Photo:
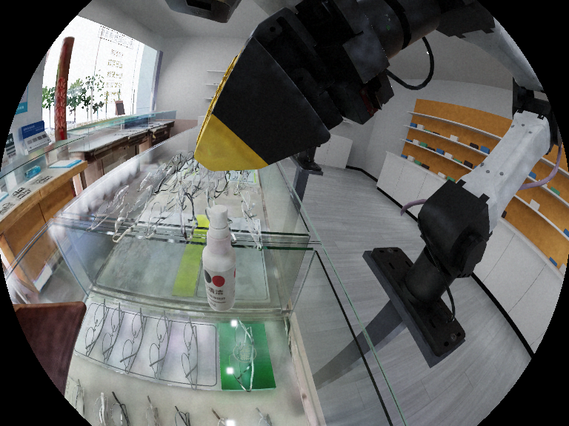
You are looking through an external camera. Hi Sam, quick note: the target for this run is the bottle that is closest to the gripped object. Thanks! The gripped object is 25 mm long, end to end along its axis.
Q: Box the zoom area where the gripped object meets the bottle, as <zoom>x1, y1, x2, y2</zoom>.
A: <zoom>160, 120, 260, 220</zoom>
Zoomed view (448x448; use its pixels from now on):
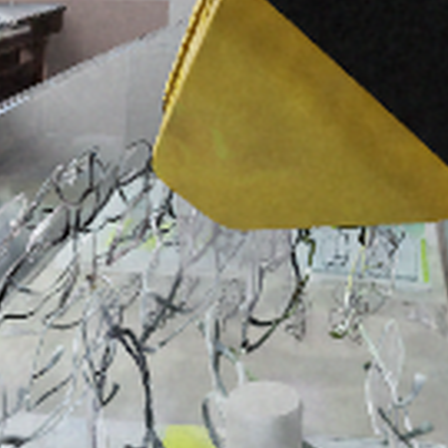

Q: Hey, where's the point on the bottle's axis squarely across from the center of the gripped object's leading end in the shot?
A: (268, 291)

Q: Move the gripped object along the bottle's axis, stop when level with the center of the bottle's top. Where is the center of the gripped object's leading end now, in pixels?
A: (235, 397)

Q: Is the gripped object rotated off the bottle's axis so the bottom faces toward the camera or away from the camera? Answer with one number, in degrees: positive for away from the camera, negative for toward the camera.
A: +6.9

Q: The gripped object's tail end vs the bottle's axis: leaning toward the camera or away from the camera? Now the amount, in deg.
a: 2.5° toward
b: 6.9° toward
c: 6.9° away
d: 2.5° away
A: b

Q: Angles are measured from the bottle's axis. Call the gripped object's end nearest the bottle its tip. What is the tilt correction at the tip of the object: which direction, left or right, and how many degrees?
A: Left, 5.1°

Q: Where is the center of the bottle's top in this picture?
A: (264, 398)

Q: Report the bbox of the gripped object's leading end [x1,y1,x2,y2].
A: [183, 264, 291, 319]
